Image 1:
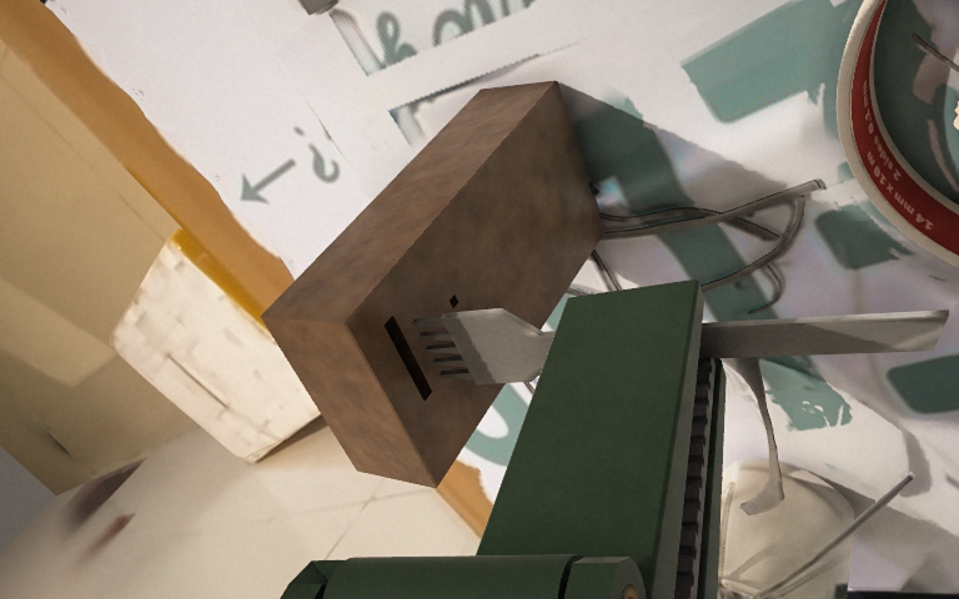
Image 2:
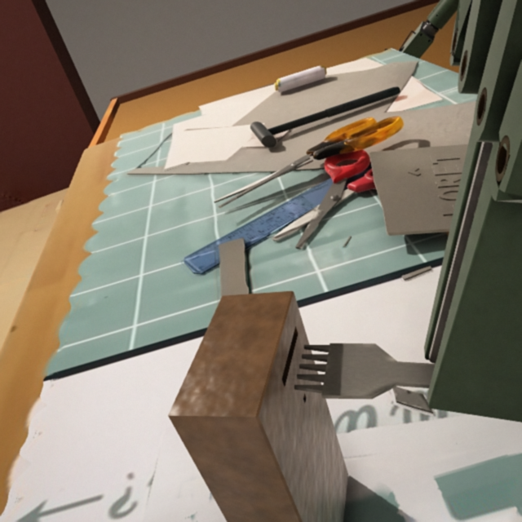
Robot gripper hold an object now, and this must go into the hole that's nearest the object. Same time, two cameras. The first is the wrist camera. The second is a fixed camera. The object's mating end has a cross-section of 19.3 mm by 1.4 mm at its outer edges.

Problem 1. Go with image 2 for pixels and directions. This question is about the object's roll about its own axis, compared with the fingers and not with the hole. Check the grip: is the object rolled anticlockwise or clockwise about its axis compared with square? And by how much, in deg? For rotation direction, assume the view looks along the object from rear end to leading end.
3 degrees anticlockwise

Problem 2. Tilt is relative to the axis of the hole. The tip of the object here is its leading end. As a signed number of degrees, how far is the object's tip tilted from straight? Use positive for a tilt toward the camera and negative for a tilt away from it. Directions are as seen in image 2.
+7°

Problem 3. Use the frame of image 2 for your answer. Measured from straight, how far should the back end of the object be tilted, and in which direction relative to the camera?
7°, toward the camera

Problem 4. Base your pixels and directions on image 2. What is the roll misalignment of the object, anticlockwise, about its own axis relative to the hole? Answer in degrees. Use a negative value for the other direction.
+3

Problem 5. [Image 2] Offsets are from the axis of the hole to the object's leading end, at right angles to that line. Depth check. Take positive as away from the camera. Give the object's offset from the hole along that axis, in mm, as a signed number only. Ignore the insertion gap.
+2.5

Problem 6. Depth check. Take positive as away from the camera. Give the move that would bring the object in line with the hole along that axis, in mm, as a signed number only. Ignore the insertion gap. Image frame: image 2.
-2.5

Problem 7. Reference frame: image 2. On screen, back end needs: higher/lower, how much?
Higher, 5°

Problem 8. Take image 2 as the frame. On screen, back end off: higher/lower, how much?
Lower, 5°
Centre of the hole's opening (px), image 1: [409, 359]
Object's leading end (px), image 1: [425, 349]
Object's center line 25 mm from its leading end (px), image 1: [535, 345]
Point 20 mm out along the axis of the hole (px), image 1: [490, 368]
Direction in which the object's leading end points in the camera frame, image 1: [-0.86, 0.06, 0.51]
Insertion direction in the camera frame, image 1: [-0.81, -0.05, 0.58]
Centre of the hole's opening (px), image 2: [290, 355]
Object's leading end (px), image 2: [298, 366]
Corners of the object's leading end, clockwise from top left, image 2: [301, 344], [302, 347], [294, 389], [293, 387]
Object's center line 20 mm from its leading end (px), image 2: [369, 370]
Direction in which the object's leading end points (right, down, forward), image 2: [-0.97, -0.01, 0.25]
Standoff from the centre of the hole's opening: 1.5 mm
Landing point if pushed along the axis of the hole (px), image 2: [293, 366]
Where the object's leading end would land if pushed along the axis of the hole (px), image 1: [420, 348]
